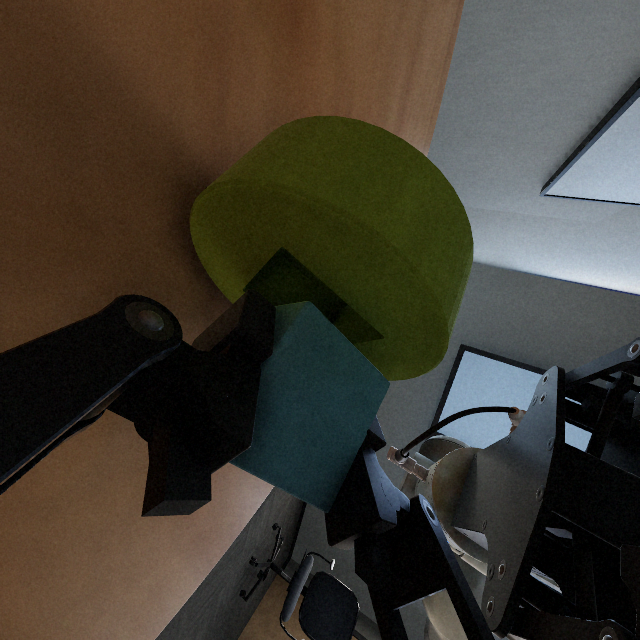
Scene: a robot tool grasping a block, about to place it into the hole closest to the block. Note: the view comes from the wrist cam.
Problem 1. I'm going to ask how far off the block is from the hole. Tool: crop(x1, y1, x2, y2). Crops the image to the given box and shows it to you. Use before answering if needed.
crop(140, 220, 450, 530)
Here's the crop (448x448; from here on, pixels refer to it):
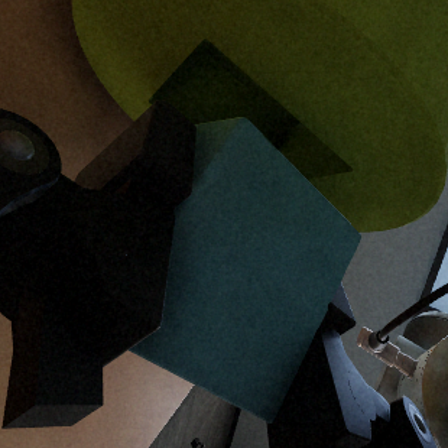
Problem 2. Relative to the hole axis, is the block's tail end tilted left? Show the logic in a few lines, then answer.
Leading end at (255, 177)
30 mm back along its center line: (152, 336)
If it were straight, that would be at (160, 343)
The difference has a component of 9.3 px left
At about 6.72 px/mm, that's 9.3 / 6.72 = 1.4 mm
Its tail end leans asin(1.4 / 30) = 3° that way, so its leading end points right
=> Yes
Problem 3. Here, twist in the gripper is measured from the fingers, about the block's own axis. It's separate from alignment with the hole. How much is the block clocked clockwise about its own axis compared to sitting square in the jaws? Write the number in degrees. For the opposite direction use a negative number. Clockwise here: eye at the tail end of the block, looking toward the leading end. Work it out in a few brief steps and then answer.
Across its leading end, its midline runs from (195, 122) to (304, 222)
Square in the fingers, that would run from (196, 122) to (303, 222)
So it's rolled about 0°
=> 0
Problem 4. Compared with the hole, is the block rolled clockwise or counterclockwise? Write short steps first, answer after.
Across its leading end, its midline runs from (195, 122) to (304, 222)
Matched to the hole, that would run from (190, 124) to (311, 224)
So it's rolled about 9° clockwise
=> Clockwise
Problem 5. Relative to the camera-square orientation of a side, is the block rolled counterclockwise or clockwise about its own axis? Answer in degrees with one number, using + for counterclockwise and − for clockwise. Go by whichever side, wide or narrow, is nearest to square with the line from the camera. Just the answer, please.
-30
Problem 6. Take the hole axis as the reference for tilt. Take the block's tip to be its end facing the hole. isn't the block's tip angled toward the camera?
yes
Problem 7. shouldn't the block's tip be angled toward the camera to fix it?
no
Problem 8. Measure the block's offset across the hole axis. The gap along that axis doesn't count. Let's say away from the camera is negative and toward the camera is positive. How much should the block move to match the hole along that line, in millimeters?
+2.2 mm
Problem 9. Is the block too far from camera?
Yes
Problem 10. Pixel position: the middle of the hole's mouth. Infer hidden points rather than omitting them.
(238, 131)
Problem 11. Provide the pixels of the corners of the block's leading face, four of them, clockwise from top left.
(162, 128), (245, 114), (364, 235), (260, 213)
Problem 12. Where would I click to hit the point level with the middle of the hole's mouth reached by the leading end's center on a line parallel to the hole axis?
(267, 155)
